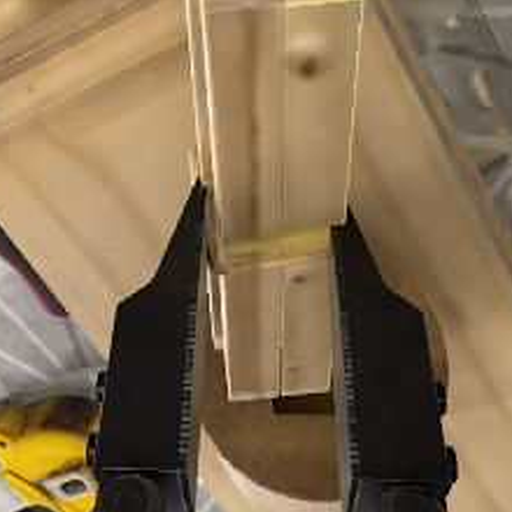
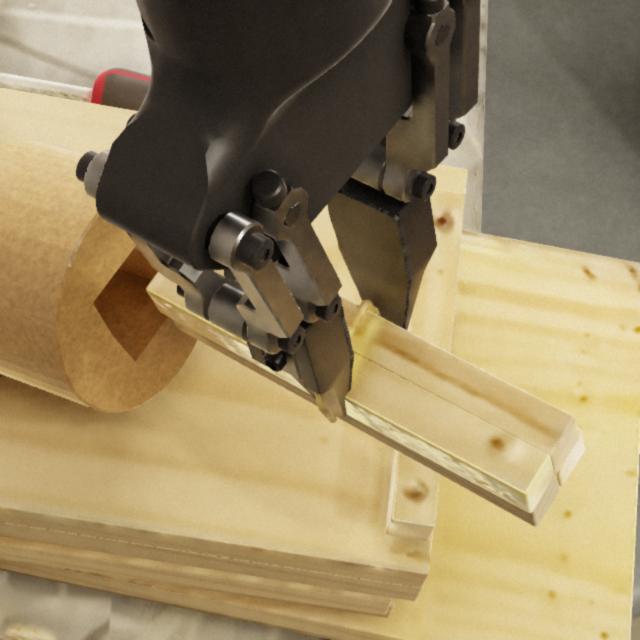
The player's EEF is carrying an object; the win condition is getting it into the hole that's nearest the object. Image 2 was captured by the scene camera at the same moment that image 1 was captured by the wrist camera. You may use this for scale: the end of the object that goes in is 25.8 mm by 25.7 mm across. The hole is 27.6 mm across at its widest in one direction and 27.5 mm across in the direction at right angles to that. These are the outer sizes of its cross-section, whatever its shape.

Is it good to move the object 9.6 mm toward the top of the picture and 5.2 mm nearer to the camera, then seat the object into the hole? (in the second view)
No. That move goes the wrong way. Swing the object's rear end 10 degrees toward the top of the picture and 7 degrees nearer to the camera, pivoting on its leading end. Roll it 8 degrees clockwise, as seen from its rear end. Shift the object 9.6 mm toward the bottom of the picture and 5.2 mm nearer to the camera. Then slide it straight in.

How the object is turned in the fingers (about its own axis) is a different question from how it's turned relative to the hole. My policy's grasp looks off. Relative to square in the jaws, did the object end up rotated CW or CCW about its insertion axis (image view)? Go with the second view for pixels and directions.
CCW
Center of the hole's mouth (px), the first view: (313, 356)
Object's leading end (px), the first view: (267, 347)
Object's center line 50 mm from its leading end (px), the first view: (266, 218)
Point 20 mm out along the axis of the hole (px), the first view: (310, 328)
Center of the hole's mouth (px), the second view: (141, 296)
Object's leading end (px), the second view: (185, 272)
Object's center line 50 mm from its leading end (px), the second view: (339, 355)
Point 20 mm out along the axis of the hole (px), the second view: (200, 315)
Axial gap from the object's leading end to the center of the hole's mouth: 7.6 mm
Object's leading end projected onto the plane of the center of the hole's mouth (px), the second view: (163, 265)
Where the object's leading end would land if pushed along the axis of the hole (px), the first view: (269, 357)
